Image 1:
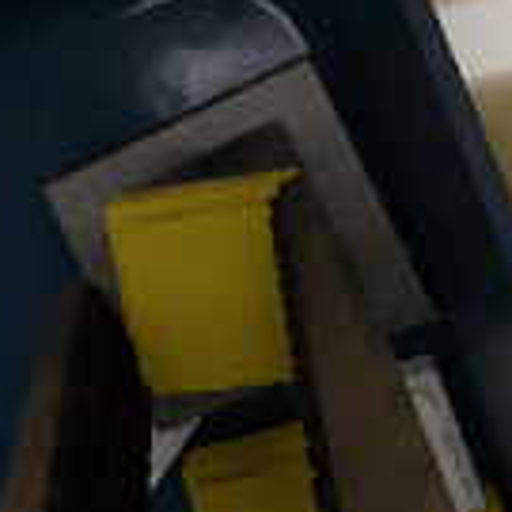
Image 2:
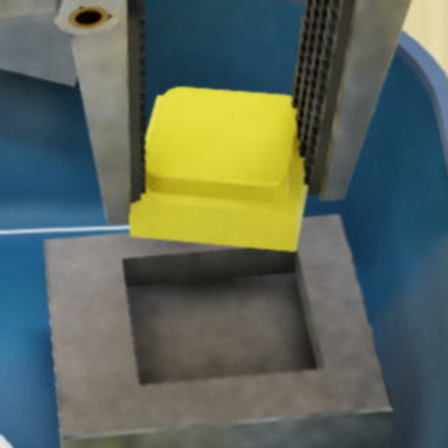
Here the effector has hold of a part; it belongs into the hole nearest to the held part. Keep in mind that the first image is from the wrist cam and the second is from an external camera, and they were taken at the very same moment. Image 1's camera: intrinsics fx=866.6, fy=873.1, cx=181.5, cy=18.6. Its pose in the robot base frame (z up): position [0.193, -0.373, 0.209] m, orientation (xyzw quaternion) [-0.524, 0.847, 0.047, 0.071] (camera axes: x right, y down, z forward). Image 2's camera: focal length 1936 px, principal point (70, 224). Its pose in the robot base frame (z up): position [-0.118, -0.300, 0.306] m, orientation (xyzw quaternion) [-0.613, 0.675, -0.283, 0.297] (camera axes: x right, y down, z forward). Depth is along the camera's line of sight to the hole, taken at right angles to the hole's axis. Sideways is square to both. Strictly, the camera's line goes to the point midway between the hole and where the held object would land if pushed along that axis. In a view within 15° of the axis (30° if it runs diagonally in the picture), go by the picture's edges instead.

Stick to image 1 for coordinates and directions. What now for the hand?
Twist the part 16 degrees counterclockwise, as seen from its rear end. Then push it straight in.
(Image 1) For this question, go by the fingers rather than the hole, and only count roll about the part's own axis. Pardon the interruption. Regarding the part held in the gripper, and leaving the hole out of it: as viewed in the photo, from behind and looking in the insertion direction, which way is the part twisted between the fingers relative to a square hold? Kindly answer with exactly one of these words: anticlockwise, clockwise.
clockwise
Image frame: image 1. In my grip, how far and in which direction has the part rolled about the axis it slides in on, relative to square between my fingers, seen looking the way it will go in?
17° clockwise
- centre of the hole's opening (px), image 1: (239, 235)
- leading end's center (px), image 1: (222, 272)
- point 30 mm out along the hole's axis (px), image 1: (220, 279)
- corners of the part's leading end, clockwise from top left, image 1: (118, 194), (296, 167), (330, 353), (150, 373)
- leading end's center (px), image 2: (224, 189)
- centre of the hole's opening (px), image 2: (220, 311)
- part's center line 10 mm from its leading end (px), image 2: (224, 150)
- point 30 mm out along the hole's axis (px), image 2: (219, 199)
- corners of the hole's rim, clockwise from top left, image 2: (121, 258), (295, 243), (325, 368), (139, 384)
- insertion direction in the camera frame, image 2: [0.05, 0.75, 0.66]
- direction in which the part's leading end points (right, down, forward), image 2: [0.07, 0.74, 0.67]
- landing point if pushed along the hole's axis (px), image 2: (225, 306)
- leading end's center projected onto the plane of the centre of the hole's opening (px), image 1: (241, 227)
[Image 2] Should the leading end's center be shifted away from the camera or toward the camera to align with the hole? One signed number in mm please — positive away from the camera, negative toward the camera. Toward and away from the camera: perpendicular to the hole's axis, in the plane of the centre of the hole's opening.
-1
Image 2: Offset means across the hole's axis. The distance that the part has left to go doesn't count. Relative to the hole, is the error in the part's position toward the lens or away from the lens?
Away from the lens
